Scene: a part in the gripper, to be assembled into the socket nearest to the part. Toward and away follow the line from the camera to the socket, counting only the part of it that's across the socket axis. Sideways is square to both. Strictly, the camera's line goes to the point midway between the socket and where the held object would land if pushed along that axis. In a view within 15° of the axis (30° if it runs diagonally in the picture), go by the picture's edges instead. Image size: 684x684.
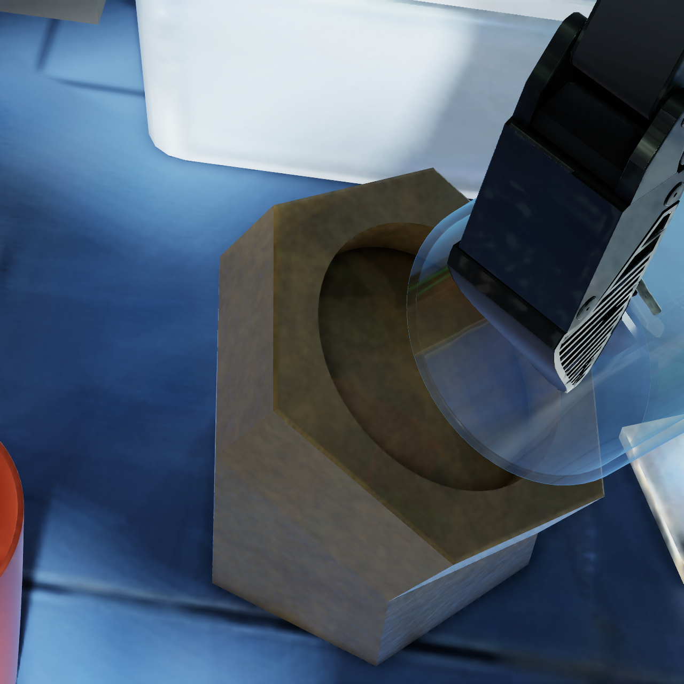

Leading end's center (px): [536, 339]
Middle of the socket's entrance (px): [443, 352]
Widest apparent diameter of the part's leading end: 304 px
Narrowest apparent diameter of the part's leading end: 227 px
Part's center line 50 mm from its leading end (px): [666, 261]
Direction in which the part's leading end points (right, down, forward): [-0.48, 0.34, 0.81]
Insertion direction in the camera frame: [-0.53, 0.42, 0.74]
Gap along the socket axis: 39.9 mm
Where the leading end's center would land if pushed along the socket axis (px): [442, 403]
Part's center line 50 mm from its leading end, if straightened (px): [673, 245]

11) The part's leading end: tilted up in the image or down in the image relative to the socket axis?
Up

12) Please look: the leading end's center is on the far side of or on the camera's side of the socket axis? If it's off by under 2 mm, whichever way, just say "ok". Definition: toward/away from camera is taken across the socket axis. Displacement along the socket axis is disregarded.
Camera's side

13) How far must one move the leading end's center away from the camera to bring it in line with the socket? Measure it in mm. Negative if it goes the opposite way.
11.1

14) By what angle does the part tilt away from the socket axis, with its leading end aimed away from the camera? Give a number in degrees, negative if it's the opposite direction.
6

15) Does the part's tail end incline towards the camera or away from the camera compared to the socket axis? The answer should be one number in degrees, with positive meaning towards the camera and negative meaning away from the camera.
6

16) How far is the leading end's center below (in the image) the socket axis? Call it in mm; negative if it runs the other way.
10.7
